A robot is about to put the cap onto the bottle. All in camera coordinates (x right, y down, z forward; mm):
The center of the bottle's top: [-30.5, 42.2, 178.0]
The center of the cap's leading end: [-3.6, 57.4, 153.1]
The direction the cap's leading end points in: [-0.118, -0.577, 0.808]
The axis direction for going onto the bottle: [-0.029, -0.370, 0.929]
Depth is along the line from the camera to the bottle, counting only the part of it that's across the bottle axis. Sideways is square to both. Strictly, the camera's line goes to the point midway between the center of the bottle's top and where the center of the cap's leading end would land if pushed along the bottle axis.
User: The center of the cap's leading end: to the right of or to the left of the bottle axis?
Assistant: right

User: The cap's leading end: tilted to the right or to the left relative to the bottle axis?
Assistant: left

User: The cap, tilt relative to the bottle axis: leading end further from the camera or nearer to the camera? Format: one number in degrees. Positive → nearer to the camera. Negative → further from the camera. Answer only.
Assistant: +13

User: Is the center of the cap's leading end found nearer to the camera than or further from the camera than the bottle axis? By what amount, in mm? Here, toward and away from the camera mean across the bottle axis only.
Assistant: further, 2 mm
